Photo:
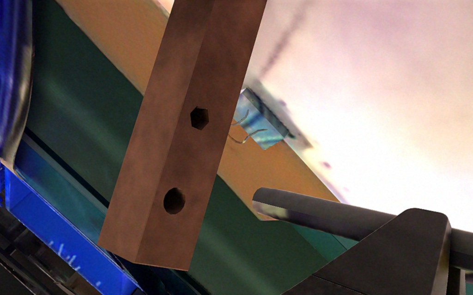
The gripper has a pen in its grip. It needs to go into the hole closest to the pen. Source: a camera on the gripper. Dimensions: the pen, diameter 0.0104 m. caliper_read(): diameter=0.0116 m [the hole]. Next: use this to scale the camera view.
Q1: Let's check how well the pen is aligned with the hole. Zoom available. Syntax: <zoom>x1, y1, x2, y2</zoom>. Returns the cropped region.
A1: <zoom>90, 35, 350, 295</zoom>
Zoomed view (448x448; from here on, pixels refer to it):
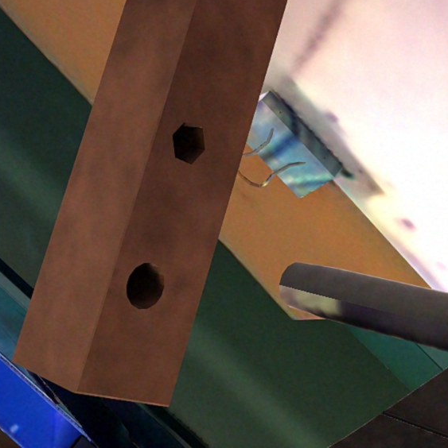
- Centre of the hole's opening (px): (145, 285)
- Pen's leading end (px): (292, 283)
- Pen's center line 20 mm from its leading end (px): (363, 301)
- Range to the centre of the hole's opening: 20.7 cm
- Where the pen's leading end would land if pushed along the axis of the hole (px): (163, 251)

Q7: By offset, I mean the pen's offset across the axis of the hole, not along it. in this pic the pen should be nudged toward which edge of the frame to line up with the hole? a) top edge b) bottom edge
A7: b

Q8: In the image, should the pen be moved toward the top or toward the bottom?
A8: Bottom

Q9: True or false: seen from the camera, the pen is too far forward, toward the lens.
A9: False

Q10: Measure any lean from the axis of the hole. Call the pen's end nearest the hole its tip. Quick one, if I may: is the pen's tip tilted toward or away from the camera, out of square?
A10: Away

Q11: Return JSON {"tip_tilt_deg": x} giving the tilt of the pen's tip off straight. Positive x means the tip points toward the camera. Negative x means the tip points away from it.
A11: {"tip_tilt_deg": -4}
